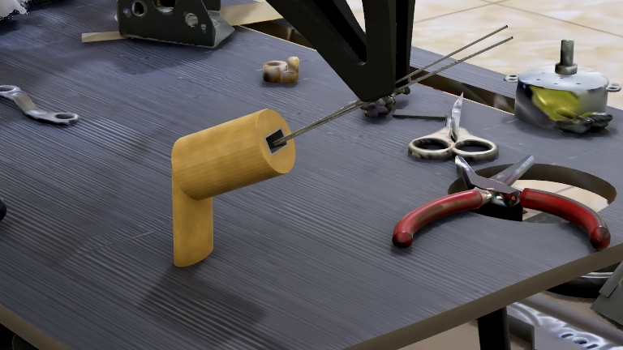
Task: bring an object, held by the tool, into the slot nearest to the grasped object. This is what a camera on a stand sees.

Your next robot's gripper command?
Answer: Tilt the object's tail end 6 degrees down in the image, pivoting on its leading end. Then guide it straight in.
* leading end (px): (276, 143)
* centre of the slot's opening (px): (276, 141)
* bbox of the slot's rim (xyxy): [265, 128, 286, 153]
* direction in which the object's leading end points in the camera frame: [-0.78, 0.36, 0.51]
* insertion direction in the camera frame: [-0.82, 0.26, 0.50]
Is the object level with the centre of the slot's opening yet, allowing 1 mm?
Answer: yes
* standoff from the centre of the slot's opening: 0.6 mm
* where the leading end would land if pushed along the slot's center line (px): (275, 143)
